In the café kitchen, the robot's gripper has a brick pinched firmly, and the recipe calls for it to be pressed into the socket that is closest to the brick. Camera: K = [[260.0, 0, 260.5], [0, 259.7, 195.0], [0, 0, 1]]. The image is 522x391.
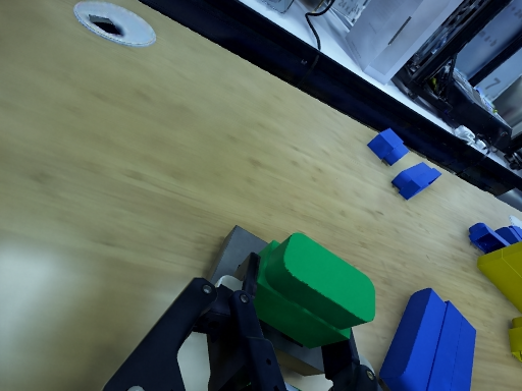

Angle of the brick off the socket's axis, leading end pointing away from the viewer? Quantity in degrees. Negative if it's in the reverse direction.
0
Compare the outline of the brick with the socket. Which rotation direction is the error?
Clockwise
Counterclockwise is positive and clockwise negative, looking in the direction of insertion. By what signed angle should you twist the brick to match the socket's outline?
+3°
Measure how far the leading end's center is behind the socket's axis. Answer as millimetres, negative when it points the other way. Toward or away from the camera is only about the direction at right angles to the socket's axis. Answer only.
-0.5
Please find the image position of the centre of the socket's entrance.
[269, 304]
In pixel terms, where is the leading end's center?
[277, 303]
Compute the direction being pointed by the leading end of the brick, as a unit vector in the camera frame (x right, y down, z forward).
[-0.46, 0.55, 0.69]
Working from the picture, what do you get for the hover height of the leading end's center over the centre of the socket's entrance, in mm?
10.2
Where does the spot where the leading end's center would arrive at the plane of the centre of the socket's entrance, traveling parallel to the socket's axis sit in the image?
[270, 307]
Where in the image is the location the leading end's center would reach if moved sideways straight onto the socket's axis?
[276, 300]
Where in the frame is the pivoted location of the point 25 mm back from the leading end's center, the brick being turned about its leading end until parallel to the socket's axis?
[297, 293]
